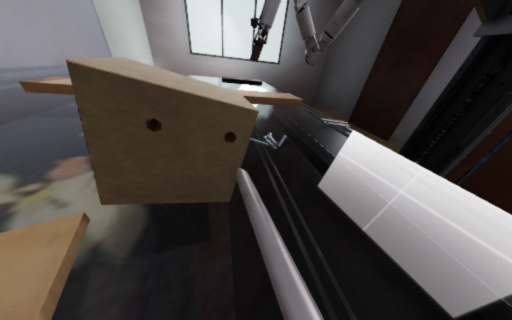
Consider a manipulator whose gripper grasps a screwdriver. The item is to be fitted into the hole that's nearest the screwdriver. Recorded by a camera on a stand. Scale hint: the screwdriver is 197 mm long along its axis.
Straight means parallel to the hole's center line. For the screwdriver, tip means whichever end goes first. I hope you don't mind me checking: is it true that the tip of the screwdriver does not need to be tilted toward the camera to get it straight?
No

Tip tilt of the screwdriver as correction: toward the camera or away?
As correction, the tip should be tilted 13° toward the camera.

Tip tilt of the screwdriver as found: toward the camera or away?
As found, the tip is tilted 13° away from the camera.

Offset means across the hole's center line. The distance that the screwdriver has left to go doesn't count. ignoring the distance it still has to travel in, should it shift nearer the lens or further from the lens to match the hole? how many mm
nearer the lens, 4.1 mm

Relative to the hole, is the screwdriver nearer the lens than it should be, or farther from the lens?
Farther

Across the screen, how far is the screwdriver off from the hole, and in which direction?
1.7 mm to the left

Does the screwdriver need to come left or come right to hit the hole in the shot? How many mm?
Right, 1.7 mm
